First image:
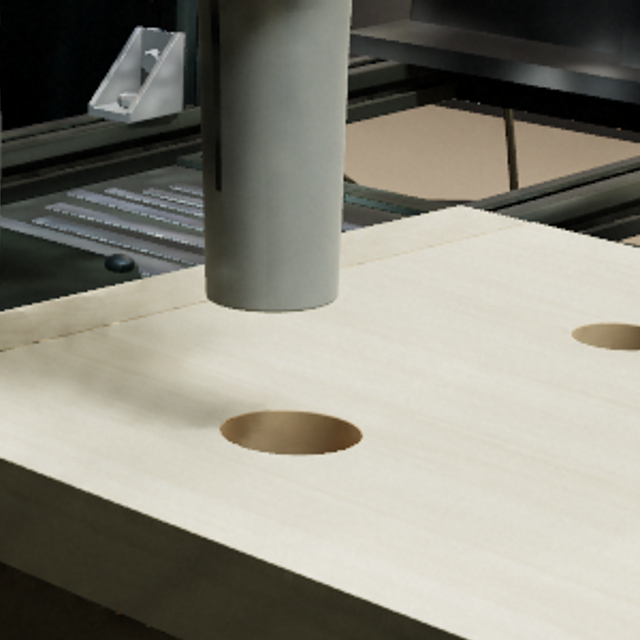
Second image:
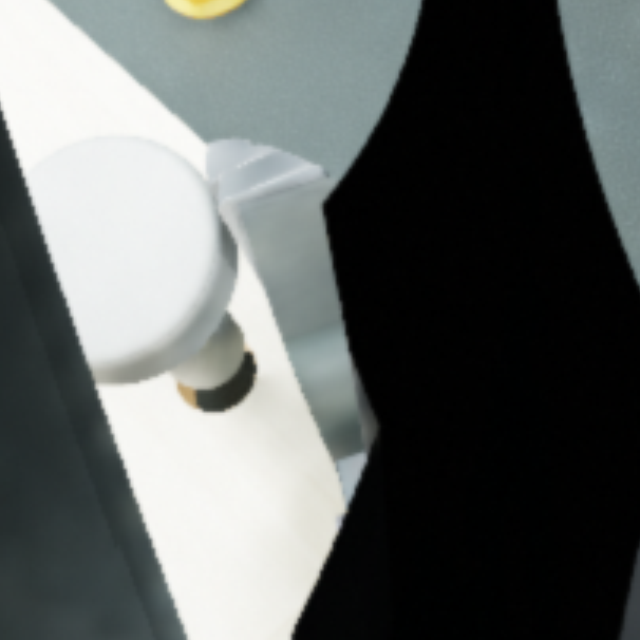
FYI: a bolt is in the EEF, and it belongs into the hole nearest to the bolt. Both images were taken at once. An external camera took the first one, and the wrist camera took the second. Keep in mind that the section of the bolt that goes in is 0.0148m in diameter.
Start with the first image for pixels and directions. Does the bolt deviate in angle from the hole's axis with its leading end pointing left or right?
right
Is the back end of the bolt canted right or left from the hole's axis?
left
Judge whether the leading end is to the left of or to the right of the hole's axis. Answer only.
left
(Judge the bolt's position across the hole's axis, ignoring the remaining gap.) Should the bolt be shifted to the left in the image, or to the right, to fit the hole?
It should be shifted to the right.
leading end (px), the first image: (271, 297)
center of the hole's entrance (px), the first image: (291, 432)
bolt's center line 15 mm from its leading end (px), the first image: (272, 161)
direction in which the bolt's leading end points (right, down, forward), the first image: [0.01, 0.96, 0.28]
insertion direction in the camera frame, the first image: [-0.02, 0.95, 0.30]
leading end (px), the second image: (205, 349)
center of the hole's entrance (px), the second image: (215, 372)
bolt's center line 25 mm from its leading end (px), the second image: (163, 308)
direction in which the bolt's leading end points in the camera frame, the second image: [0.30, 0.45, 0.84]
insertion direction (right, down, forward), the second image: [0.33, 0.47, 0.82]
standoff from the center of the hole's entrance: 15.4 mm
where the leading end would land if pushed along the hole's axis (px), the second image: (229, 371)
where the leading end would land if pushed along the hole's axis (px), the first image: (266, 431)
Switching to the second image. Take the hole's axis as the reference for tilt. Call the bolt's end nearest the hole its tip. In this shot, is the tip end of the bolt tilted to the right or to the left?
It's tilted to the left.
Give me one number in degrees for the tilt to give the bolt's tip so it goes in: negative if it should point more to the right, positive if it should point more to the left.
-2°
